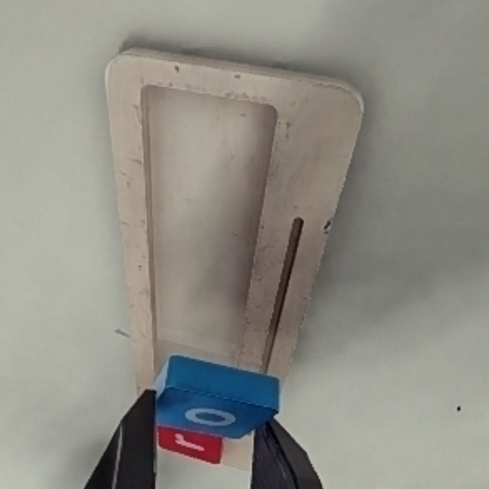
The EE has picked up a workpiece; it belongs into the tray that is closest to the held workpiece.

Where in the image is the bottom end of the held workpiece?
[210, 386]

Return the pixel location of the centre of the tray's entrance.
[196, 304]

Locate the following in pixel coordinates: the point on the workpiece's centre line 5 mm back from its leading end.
[209, 402]

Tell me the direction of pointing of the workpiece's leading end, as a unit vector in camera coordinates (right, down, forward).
[0.09, -0.85, 0.52]

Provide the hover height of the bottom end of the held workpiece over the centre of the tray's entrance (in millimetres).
28 mm

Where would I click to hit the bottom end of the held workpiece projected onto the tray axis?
[166, 363]

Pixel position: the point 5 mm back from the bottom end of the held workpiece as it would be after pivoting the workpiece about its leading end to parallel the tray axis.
[206, 399]

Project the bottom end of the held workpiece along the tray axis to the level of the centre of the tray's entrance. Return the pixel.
[233, 325]

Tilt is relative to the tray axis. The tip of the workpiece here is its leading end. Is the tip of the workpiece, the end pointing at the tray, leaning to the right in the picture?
No

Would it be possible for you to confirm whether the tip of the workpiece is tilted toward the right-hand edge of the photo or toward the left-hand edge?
It is tilted toward the left-hand edge.

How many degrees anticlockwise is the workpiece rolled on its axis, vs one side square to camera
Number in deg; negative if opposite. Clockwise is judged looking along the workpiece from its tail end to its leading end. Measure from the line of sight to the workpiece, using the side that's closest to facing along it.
-16

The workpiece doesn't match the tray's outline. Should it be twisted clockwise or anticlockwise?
anticlockwise

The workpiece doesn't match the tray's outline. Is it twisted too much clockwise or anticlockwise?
clockwise

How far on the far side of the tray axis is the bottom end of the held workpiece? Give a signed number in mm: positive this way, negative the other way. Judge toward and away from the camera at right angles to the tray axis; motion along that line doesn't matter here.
+2

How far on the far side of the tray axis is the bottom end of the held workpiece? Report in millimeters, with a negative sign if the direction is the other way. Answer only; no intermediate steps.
+2

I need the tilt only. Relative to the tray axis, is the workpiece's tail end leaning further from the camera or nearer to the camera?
Further
